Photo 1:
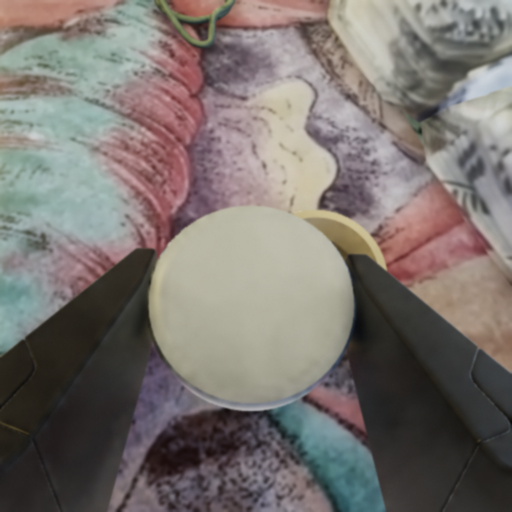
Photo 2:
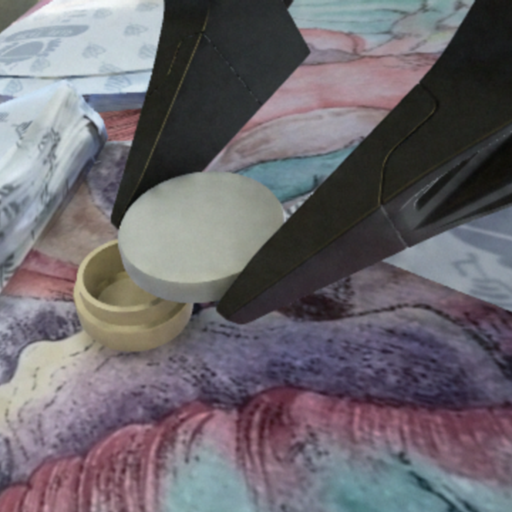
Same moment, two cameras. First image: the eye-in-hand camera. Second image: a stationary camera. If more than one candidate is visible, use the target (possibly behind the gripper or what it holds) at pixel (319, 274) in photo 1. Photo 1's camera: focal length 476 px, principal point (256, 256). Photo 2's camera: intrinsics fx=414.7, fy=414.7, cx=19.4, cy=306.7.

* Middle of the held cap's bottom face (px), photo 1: (250, 308)
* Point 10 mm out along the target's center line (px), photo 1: (328, 264)
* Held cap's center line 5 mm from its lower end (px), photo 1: (251, 301)
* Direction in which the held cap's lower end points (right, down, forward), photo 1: [-0.04, 0.38, 0.92]
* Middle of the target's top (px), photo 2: (128, 271)
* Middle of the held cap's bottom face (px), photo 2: (196, 243)
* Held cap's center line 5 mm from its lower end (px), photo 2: (195, 231)
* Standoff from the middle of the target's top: 16.2 mm
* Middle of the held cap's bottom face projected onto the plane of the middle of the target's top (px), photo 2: (195, 284)
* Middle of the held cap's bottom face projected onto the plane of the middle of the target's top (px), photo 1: (246, 319)

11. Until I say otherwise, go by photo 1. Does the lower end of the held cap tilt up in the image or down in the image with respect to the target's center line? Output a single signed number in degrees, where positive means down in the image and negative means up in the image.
7

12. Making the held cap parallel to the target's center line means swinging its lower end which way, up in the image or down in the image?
Up

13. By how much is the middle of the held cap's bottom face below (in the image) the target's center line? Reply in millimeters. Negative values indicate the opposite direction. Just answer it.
11.0

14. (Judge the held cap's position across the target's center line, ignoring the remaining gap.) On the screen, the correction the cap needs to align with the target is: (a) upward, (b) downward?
(a) upward

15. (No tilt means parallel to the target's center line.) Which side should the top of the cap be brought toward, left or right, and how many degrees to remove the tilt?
Right, 2°

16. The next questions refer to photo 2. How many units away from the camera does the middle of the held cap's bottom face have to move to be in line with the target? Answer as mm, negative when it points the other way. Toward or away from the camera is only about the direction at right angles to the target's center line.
7.8

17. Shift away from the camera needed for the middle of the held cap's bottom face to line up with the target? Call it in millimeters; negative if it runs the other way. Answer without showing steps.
7.8

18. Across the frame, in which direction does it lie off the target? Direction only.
right

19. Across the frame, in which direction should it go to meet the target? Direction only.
left
